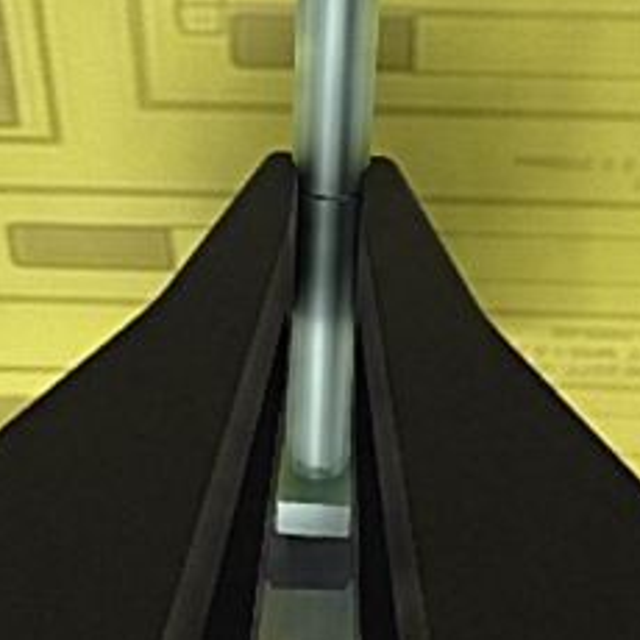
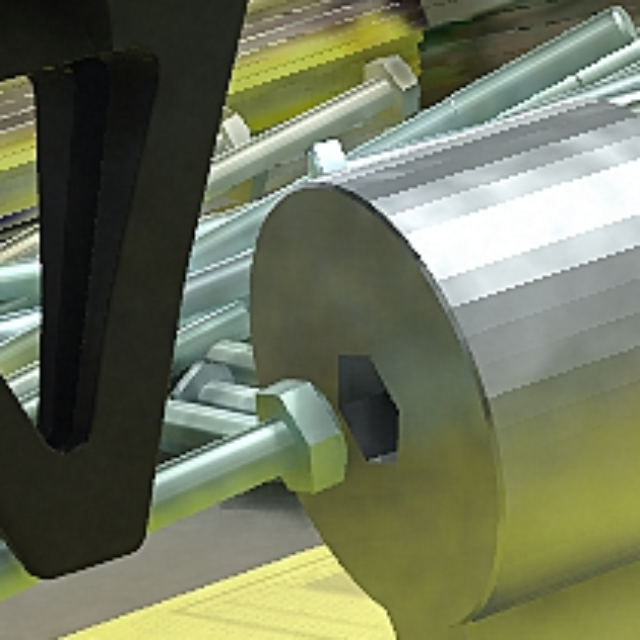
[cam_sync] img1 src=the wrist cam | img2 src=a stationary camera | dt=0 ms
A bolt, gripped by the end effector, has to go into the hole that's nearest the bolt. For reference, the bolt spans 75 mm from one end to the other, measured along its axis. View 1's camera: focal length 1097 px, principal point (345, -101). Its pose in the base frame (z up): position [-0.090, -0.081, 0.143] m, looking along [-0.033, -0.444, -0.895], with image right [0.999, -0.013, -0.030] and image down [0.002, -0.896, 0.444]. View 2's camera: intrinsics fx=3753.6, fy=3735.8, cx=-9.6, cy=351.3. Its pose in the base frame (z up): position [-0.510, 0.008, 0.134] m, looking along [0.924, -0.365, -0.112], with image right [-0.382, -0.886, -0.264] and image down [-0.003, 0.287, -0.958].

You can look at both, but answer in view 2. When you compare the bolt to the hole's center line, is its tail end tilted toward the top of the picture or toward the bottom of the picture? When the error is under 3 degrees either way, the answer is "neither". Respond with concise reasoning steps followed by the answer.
Leading end at (320, 426)
30 mm back along its center line: (109, 518)
If it were straight, that would be at (108, 499)
The difference has a component of 18.2 px toward the bottom of the picture
At about 8.25 px/mm, that's 18.2 / 8.25 = 2.2 mm
Its tail end leans asin(2.2 / 30) = 4° that way, so its leading end points toward the top of the picture
=> down
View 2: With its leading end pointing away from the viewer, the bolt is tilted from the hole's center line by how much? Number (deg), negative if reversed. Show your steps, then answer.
Leading end at (320, 426)
30 mm back along its center line: (109, 518)
If it were straight, that would be at (108, 499)
The difference has a component of 6.3 px away from the viewer
At about 3.15 px/mm, that's 6.3 / 3.15 = 2.0 mm
Its tail end leans asin(2.0 / 30) = 4° that way, so its leading end points toward the viewer
=> -4
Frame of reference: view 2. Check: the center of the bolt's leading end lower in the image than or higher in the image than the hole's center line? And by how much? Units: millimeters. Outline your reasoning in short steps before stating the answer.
Leading end at (320, 426), hole at (367, 409)
Gap along the axis ≈ 6.6 mm
Pushed straight in, it lands at (366, 411)
Its miss has a component of 1.6 px toward the bottom of the picture
Scale that way ≈ 8.03 px/mm
Offset = 1.6 / 8.03 = 0.2 mm
=> 0.2 mm lower
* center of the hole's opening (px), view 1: (312, 528)
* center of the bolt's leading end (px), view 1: (316, 487)
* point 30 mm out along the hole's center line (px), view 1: (304, 339)
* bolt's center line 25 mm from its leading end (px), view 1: (324, 311)
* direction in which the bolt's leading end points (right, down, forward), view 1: [-0.04, 0.93, 0.37]
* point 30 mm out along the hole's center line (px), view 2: (157, 481)
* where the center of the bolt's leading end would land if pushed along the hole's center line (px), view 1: (317, 525)
